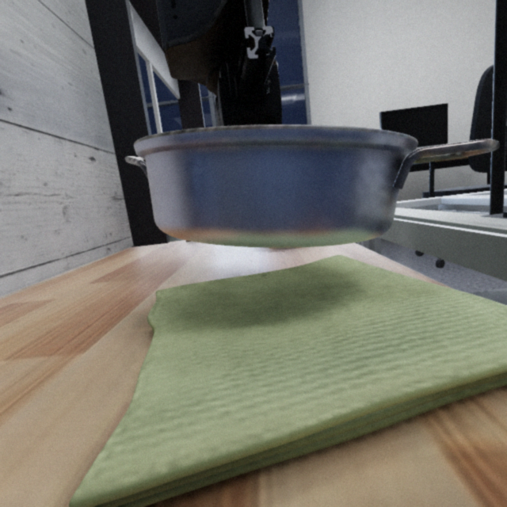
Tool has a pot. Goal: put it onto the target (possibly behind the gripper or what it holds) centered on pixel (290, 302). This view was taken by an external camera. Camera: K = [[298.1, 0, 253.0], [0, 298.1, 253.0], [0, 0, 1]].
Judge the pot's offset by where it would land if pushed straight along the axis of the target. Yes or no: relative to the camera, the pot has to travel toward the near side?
Yes
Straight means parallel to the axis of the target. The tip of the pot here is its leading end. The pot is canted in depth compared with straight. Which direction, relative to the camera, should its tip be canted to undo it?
Toward the camera
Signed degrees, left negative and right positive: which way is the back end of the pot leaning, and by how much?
+6.8°
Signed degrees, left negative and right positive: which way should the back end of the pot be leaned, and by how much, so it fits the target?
-6.8°
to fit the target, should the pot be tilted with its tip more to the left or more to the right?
right
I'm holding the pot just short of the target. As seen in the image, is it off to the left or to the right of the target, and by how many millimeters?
To the left, 5 mm
